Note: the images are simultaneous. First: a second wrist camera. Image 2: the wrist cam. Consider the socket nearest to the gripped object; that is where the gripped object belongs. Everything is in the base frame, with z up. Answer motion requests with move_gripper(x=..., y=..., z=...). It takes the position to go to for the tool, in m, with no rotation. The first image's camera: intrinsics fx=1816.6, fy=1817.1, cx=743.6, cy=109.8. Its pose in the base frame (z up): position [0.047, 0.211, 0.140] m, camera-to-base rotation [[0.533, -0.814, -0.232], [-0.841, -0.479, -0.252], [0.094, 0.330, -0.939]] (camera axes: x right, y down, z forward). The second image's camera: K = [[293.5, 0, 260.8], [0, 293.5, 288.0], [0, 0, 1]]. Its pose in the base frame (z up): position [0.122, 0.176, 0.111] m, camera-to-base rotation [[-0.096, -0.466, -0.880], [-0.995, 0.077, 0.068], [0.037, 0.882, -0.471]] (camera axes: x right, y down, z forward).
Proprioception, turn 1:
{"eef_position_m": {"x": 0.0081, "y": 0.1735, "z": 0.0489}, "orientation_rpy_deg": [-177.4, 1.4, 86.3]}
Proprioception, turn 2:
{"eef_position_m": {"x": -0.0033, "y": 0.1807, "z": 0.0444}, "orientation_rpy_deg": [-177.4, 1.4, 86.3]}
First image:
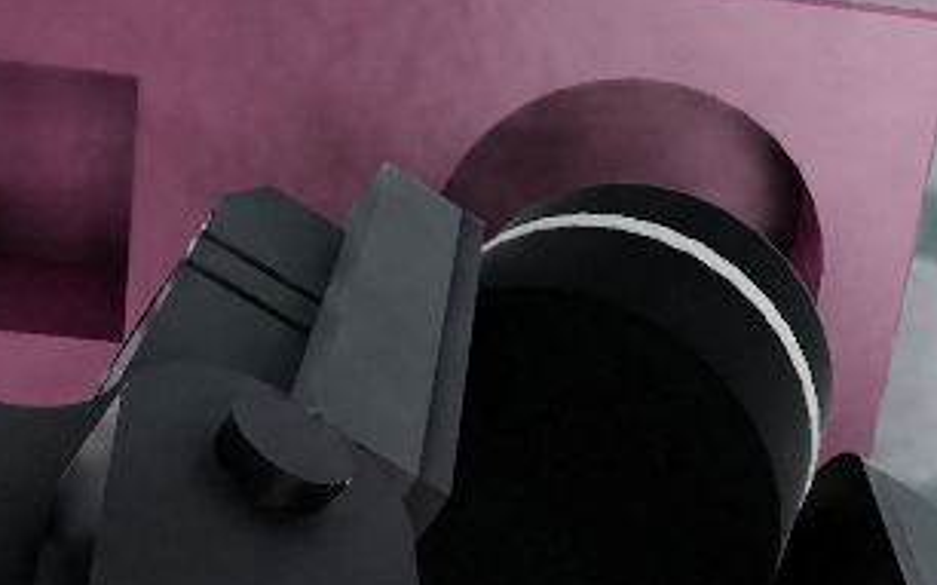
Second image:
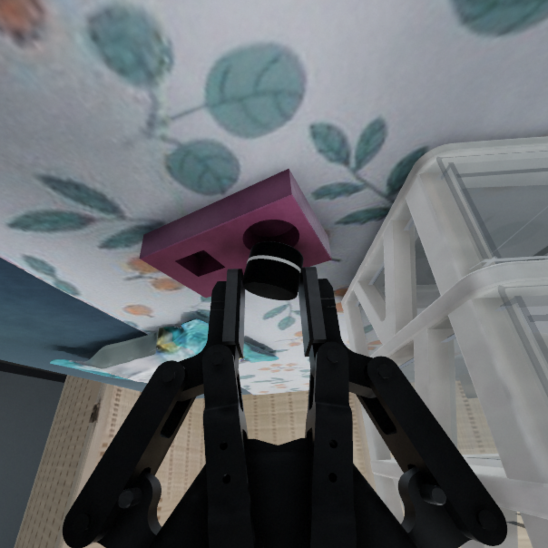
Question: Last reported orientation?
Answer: [-177.4, 1.4, 86.3]
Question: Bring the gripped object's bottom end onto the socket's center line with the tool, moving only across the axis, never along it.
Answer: move_gripper(x=-0.0011, y=0.1835, z=0.0444)
